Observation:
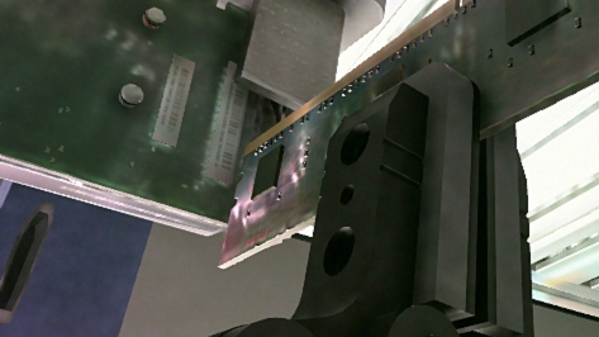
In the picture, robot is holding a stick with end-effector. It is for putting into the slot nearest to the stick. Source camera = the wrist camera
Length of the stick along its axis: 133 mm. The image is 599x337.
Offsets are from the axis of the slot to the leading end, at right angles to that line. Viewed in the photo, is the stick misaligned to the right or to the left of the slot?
Right
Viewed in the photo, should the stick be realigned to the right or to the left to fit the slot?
Left
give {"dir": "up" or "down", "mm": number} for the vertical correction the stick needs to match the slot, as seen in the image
{"dir": "up", "mm": 14.3}
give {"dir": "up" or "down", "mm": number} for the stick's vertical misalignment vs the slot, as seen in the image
{"dir": "down", "mm": 14.3}
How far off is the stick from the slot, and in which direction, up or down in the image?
14.3 mm down
